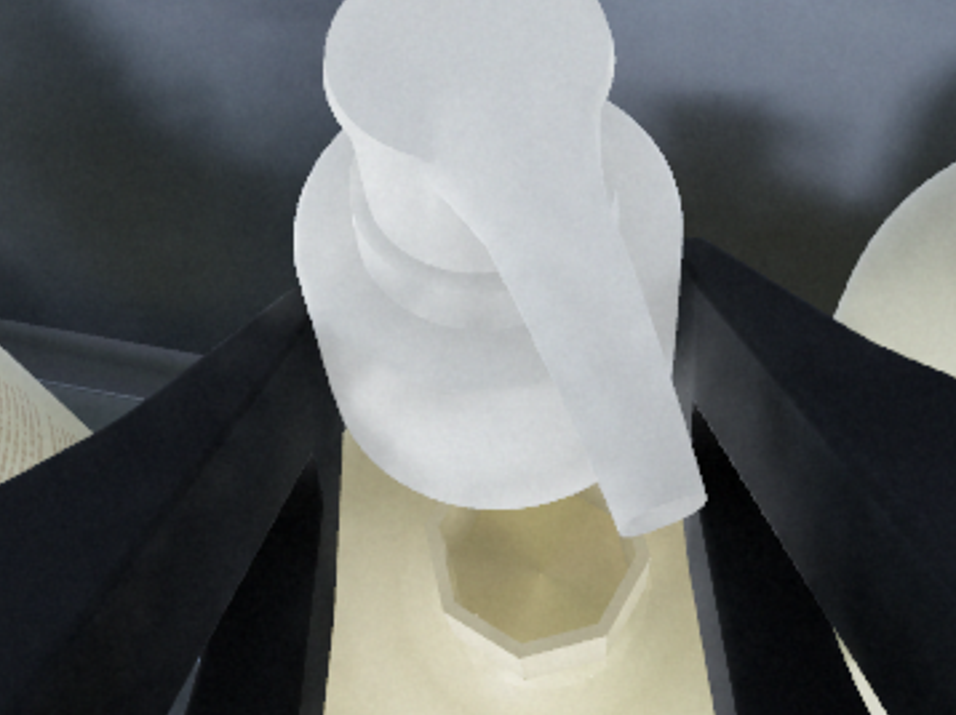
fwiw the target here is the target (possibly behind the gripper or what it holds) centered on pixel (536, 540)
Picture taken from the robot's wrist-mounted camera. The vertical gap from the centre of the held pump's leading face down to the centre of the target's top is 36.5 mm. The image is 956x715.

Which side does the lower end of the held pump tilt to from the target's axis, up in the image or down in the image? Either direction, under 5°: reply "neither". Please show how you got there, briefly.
Lower end at (501, 344)
30 mm back along its center line: (477, 137)
If it were straight, that would be at (474, 183)
The difference has a component of 47.3 px up in the image
At about 13.18 px/mm, that's 47.3 / 13.18 = 3.6 mm
Its back end leans asin(3.6 / 30) = 7° that way, so its lower end points down in the image
Final answer: Down
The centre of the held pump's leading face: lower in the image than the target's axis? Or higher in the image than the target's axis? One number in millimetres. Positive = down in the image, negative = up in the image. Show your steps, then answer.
Lower end at (501, 344), target at (536, 540)
Gap along the axis ≈ 36.5 mm
Pushed straight on, it lands at (521, 464)
Its miss has a component of 76.4 px up in the image
Scale that way ≈ 9.25 px/mm
Offset = 76.4 / 9.25 = 8.3 mm
Final answer: -8.3
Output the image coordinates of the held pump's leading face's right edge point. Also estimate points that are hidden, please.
(674, 342)
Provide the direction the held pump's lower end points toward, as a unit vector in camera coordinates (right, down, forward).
[0.04, 0.56, 0.83]
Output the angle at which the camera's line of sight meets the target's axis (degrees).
13
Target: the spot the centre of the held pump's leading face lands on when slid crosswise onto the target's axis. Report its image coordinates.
(519, 438)
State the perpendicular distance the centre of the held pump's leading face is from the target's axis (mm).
8.4
